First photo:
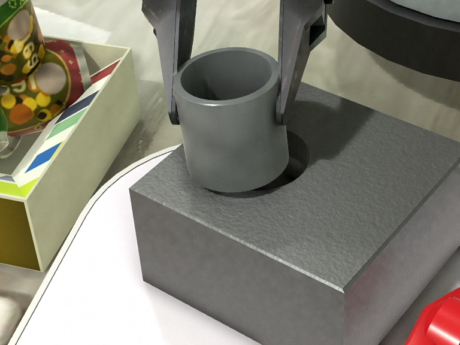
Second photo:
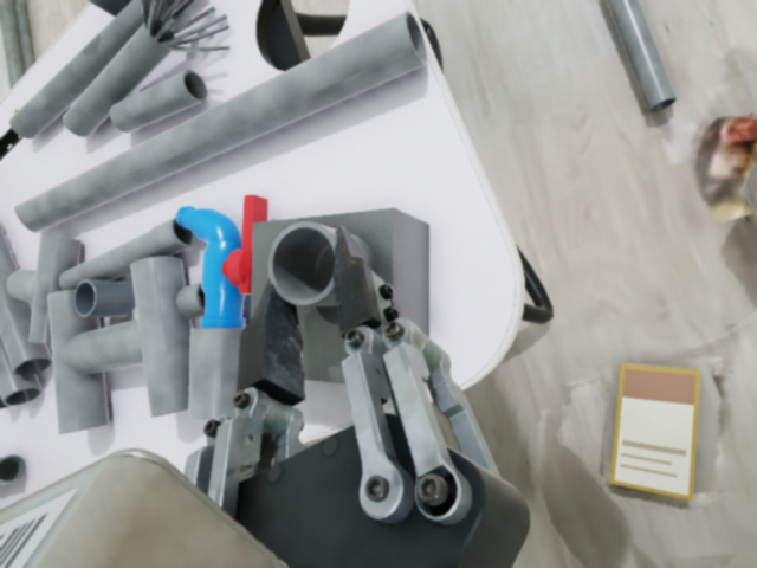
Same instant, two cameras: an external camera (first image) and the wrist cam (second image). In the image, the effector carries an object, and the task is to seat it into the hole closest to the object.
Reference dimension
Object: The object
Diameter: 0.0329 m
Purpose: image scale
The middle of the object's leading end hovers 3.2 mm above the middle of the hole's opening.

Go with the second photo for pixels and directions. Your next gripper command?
Swing the object's rear end 5 degrees further from the camera, pivoting on its leading end. Move the object 8.7 mm toward the bottom of the picture and 0.9 mm further from the camera. Then push it straight in.
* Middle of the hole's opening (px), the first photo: (258, 156)
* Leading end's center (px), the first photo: (238, 161)
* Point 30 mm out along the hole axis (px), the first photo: (255, 82)
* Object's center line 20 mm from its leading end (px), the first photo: (231, 109)
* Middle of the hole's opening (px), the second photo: (342, 288)
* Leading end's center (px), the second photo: (342, 269)
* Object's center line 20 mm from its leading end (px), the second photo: (319, 266)
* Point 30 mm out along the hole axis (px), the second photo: (302, 285)
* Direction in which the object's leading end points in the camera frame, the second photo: [0.39, 0.05, 0.92]
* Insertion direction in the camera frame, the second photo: [0.46, 0.05, 0.89]
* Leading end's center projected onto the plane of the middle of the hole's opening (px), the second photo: (345, 270)
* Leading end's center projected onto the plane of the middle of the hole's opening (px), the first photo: (238, 168)
